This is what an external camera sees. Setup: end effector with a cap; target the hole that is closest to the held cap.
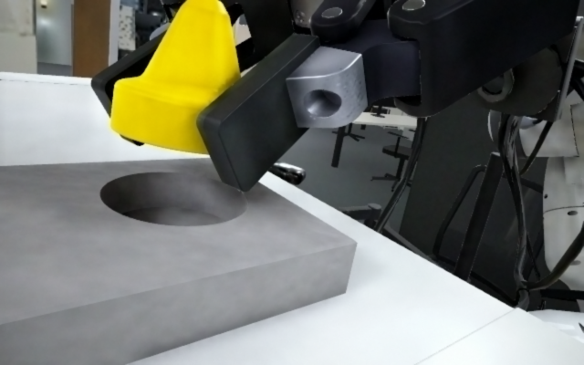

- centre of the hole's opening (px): [177, 195]
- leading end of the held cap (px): [186, 137]
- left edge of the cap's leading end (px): [110, 124]
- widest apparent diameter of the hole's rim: 148 px
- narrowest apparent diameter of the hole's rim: 53 px
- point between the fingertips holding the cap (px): [156, 138]
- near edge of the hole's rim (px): [174, 225]
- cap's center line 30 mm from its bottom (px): [204, 20]
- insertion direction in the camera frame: [-0.16, 0.94, 0.31]
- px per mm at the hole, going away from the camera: 1.3
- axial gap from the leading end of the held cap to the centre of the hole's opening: 17 mm
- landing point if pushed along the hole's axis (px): [181, 197]

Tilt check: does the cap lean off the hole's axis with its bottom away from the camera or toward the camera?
toward

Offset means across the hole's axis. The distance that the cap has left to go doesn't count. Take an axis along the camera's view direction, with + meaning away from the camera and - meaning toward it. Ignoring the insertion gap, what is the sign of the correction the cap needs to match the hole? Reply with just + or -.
+

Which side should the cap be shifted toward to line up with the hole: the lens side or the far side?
the far side
